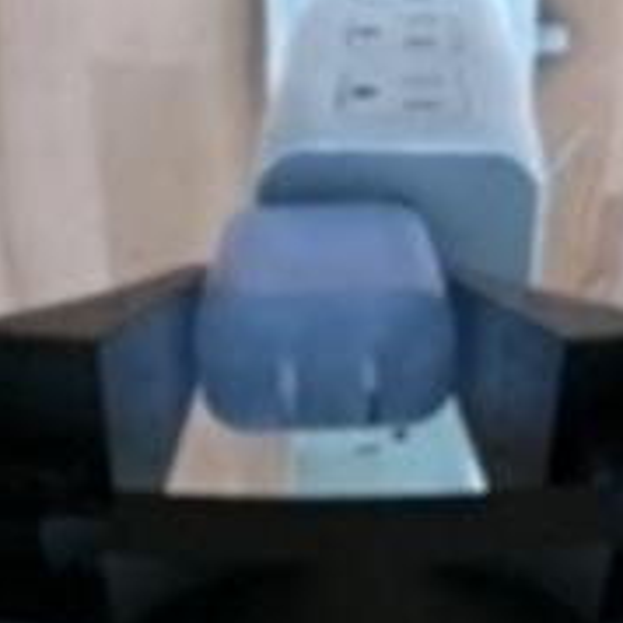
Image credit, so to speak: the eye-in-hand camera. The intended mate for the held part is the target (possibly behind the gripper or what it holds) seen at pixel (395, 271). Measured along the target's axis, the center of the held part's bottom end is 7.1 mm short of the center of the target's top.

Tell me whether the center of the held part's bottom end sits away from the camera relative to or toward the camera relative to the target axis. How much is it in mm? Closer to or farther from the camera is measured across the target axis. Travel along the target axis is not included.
4.6 mm toward
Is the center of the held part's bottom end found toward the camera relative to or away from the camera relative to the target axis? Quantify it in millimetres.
4.6 mm toward
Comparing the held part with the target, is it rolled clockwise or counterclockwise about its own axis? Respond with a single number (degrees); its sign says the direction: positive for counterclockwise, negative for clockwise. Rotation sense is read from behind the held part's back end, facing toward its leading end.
2.2
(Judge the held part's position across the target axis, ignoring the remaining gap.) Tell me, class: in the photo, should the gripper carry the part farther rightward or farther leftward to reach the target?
It should carry it farther rightward.
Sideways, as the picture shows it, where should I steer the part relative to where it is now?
Further right
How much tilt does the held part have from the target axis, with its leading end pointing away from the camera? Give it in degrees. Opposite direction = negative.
11.3
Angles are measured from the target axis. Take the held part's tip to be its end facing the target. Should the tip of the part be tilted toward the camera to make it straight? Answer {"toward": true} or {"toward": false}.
{"toward": true}
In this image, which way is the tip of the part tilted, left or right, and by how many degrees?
Left, 4.9 degrees
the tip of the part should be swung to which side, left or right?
right
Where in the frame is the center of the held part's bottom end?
(322, 266)
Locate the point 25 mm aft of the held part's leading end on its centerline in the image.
(324, 318)
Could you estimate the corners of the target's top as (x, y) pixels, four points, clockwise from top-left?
(247, 141), (550, 145), (527, 380), (257, 374)
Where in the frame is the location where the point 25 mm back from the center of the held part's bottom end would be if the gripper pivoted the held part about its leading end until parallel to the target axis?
(311, 340)
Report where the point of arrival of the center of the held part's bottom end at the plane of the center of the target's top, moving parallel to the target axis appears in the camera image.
(324, 247)
